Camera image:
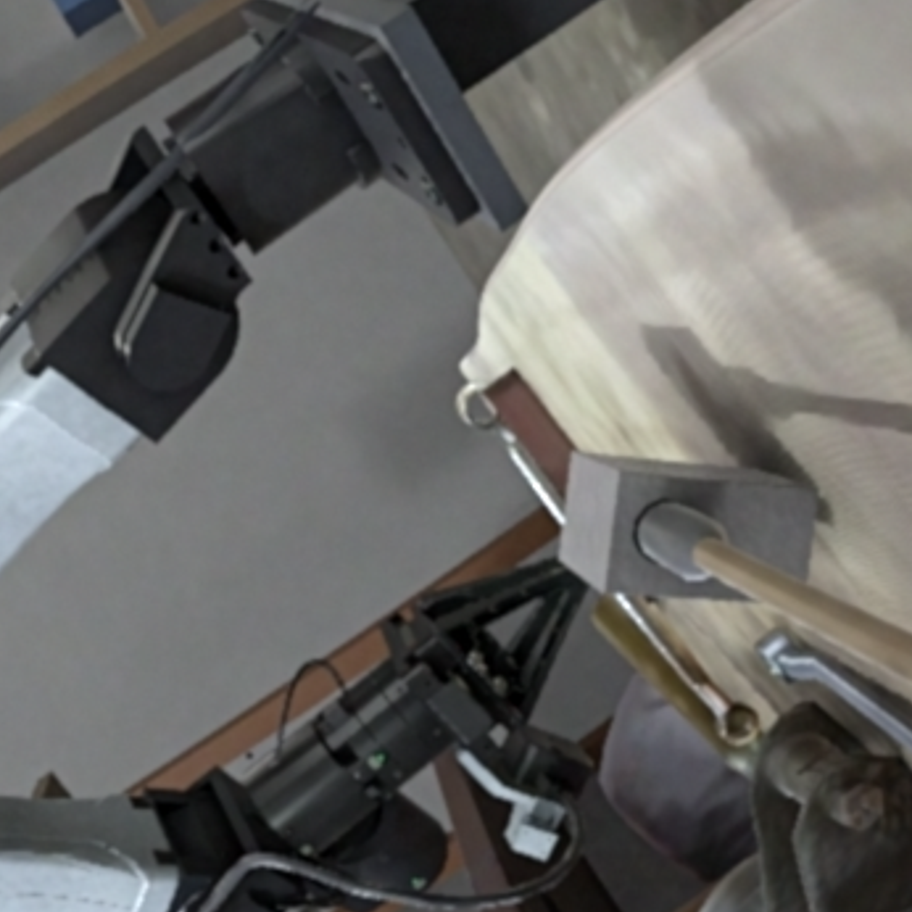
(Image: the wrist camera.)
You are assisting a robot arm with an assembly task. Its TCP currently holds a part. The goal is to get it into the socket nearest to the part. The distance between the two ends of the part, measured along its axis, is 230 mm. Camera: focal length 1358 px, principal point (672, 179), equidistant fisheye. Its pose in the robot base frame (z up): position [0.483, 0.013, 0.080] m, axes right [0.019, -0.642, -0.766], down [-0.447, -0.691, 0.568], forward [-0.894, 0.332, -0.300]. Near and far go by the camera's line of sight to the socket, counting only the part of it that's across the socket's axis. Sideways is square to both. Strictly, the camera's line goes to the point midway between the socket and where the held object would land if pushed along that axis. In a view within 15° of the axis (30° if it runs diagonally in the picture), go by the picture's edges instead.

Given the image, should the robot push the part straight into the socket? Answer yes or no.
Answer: Yes. It's lined up and straight, so slide it straight in.
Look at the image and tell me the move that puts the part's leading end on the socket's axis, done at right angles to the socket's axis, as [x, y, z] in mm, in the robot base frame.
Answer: [-0.1, -0.2, 0.0]
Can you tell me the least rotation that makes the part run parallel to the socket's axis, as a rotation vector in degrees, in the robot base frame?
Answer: [0, 0, 1]
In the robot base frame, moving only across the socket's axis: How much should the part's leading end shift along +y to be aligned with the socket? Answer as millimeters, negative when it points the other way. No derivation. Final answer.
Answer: -0.2
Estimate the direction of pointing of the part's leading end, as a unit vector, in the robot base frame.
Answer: [-0.89, 0.46, 0.00]
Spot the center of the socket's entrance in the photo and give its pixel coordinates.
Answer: (665, 531)
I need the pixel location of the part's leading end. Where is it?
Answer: (666, 531)
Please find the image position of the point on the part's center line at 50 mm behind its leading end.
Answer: (746, 574)
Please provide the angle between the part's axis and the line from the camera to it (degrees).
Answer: 21 degrees
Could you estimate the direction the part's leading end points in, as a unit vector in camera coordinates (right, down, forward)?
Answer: [-0.31, 0.08, 0.95]
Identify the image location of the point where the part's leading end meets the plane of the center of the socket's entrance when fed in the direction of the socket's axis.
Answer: (665, 530)
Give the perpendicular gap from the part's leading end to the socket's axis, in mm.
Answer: 0.2 mm
